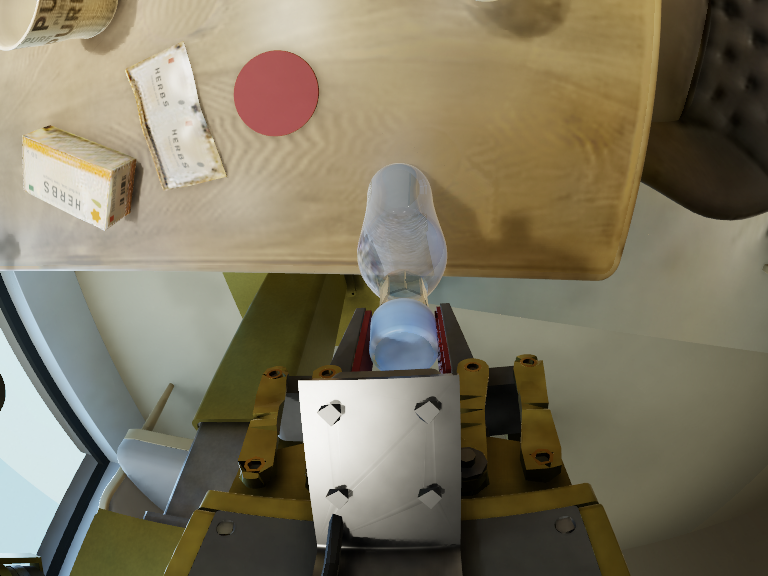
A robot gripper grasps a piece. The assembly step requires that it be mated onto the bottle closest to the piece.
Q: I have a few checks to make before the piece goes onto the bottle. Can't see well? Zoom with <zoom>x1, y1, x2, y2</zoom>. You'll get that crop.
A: <zoom>290, 230, 450, 390</zoom>
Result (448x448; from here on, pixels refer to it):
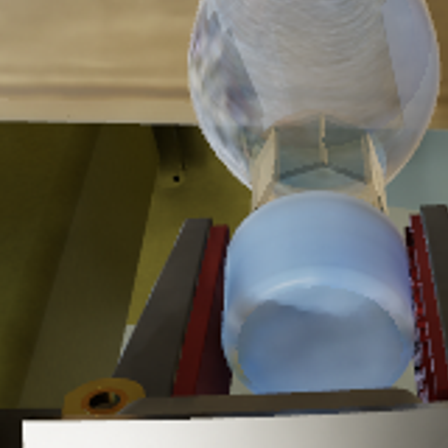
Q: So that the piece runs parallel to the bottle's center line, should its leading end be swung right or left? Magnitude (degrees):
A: 0°
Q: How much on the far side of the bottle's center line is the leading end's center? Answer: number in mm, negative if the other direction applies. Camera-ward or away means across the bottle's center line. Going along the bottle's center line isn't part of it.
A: -5.2
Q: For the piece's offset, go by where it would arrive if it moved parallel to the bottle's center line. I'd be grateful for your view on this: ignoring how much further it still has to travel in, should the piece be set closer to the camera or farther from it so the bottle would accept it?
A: farther
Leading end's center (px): (317, 263)
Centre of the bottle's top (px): (320, 219)
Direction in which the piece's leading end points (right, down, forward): [0.02, -0.54, 0.84]
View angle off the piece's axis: 38°
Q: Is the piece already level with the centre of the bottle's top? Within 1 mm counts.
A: No
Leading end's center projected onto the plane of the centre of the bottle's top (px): (316, 197)
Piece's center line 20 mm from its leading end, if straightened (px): (318, 338)
